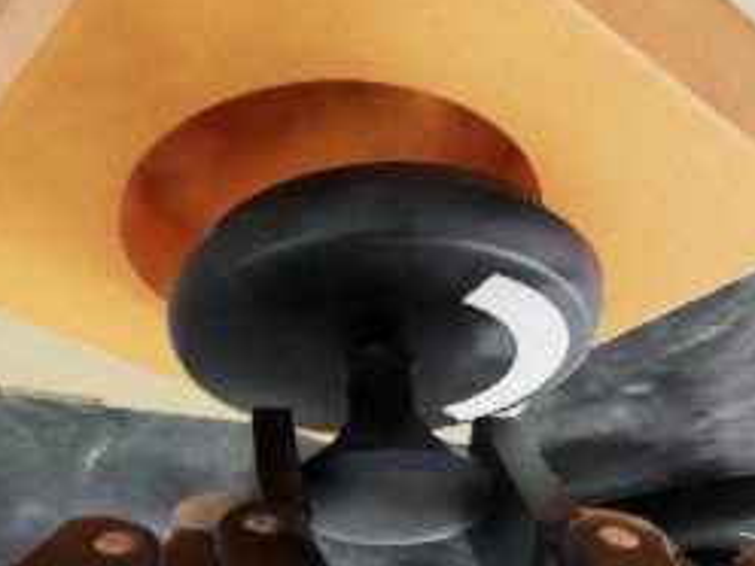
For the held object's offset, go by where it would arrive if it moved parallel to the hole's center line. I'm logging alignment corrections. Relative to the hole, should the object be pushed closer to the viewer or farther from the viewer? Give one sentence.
It should be pushed closer to the viewer.
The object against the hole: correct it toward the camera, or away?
toward the camera
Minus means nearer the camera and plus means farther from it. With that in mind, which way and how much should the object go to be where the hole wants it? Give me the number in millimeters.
-4.4 mm
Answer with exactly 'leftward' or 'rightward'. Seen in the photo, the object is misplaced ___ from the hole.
rightward
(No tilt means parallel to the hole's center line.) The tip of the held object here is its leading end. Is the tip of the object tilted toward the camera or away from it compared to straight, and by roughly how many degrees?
Toward the camera, 3°
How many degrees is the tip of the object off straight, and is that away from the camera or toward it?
3°, toward the camera
